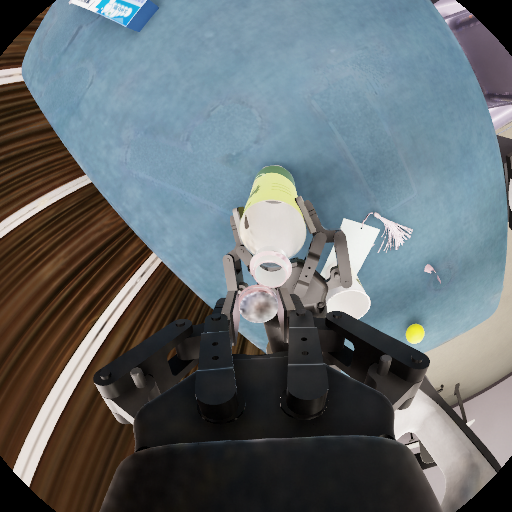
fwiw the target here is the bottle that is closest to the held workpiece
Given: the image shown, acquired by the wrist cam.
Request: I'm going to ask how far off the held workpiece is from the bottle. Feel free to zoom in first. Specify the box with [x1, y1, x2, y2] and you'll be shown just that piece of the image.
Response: [220, 230, 320, 330]
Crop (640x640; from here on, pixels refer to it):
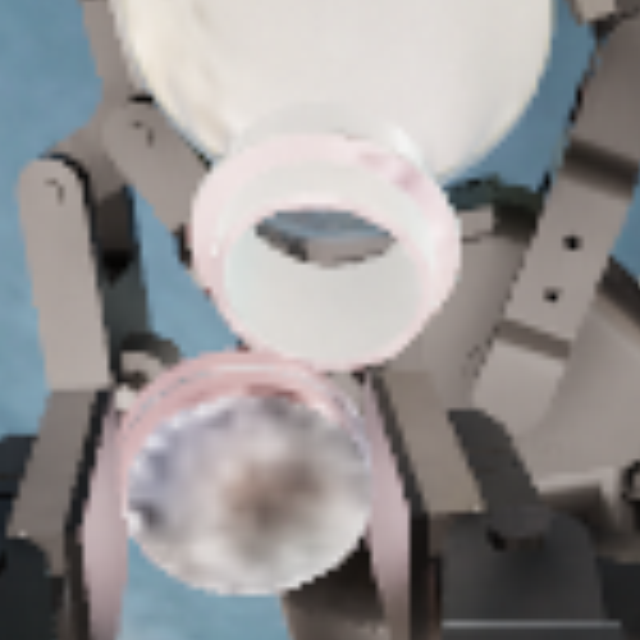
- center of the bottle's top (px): [321, 287]
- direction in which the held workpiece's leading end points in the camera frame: [-0.01, -0.38, 0.93]
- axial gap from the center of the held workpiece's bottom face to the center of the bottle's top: 10.7 mm
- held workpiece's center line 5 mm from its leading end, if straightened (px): [235, 489]
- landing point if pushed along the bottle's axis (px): [255, 394]

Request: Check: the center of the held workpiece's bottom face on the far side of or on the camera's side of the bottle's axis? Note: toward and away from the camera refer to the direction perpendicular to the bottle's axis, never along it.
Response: far side

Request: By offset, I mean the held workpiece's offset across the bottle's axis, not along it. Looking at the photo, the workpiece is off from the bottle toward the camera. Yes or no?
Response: No

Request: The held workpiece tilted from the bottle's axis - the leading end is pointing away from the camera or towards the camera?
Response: away

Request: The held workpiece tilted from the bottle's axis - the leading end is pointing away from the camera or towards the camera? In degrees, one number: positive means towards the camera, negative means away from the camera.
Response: -12.9

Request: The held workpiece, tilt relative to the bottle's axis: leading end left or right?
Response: left
